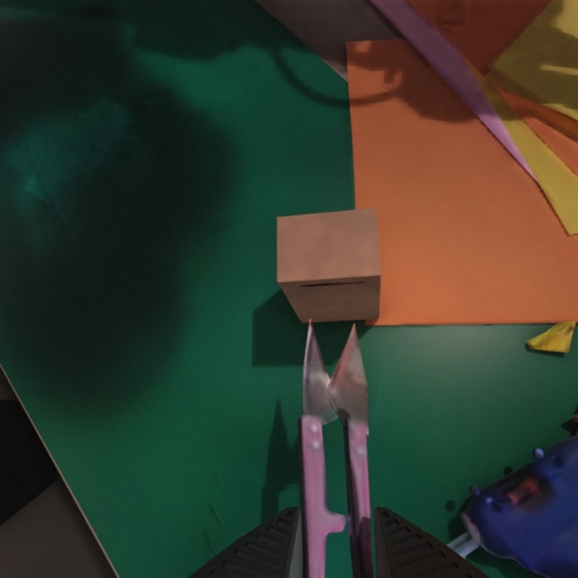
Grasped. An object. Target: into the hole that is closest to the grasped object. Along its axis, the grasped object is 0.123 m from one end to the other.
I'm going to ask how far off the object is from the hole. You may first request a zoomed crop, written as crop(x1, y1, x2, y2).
crop(160, 228, 510, 578)
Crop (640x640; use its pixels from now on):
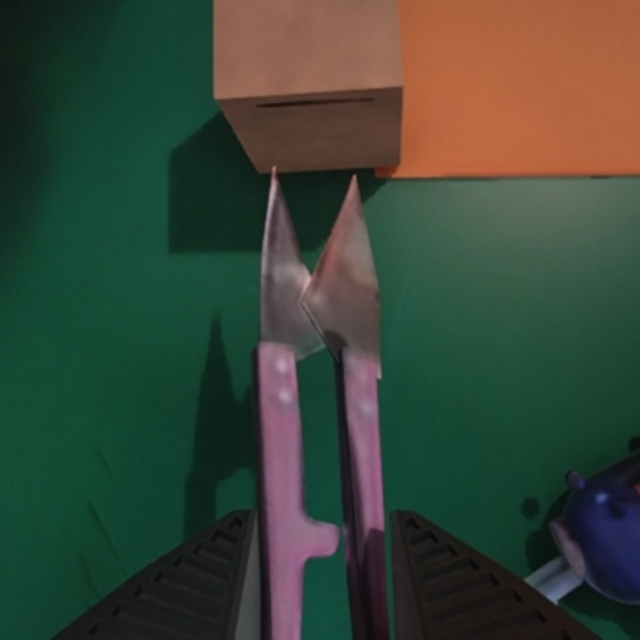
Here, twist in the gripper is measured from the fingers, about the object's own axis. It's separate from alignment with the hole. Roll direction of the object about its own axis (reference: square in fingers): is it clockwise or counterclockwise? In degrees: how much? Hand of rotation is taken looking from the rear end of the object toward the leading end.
Clockwise, 20°
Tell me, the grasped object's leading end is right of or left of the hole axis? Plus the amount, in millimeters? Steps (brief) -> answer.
Leading end at x=314, y=170, hole at x=314, y=102
Gap along the axis ≈ 16.8 mm
Pushed straight in, it lands at x=311, y=102
Its miss has a component of 2.5 px left
Scale that way ≈ 4.21 px/mm
Offset = 2.5 / 4.21 = 0.6 mm
Answer: Left, 0.6 mm
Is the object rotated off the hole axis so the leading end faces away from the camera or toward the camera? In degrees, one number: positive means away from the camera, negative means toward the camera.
13
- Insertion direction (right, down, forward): [-0.01, -0.95, 0.32]
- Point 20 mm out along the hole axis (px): x=317, y=184
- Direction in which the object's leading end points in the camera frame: [0.01, -0.85, 0.53]
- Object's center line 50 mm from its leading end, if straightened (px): x=324, y=398
